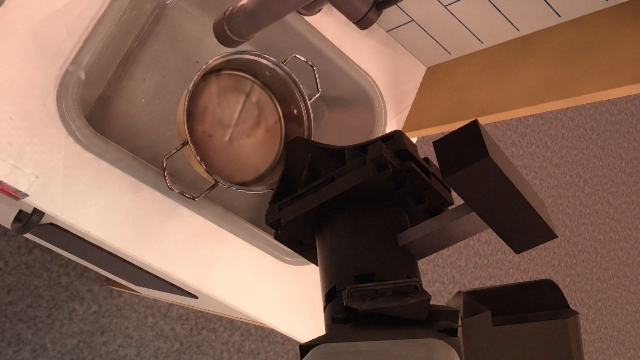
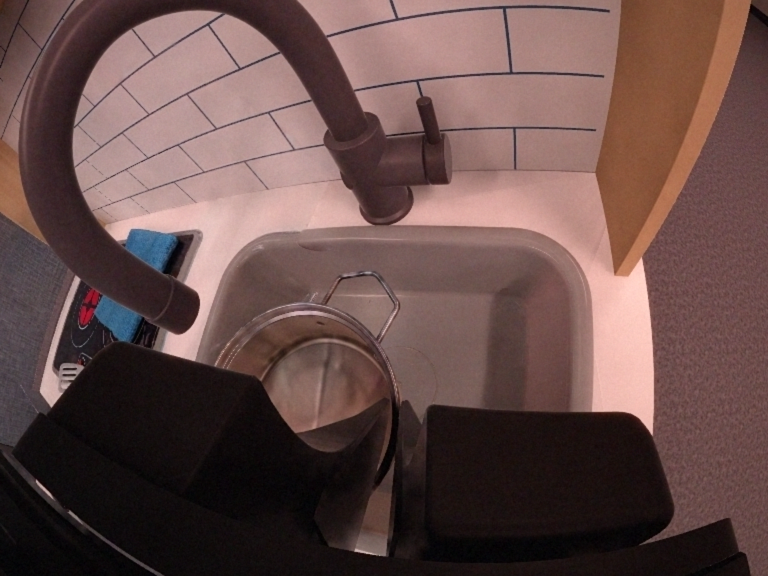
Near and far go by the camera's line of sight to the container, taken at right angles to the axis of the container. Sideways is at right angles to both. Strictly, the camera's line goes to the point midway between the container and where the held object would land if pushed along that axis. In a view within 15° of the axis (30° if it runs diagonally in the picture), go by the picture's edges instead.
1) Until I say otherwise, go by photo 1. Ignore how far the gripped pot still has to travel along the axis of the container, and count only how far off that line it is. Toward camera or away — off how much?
26.0 mm toward the camera.
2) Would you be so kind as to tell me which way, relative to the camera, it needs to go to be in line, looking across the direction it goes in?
Away from the camera
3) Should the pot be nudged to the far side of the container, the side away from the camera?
Yes
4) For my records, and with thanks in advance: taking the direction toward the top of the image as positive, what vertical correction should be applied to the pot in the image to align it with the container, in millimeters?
+11.7 mm
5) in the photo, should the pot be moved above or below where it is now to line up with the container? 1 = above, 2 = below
1
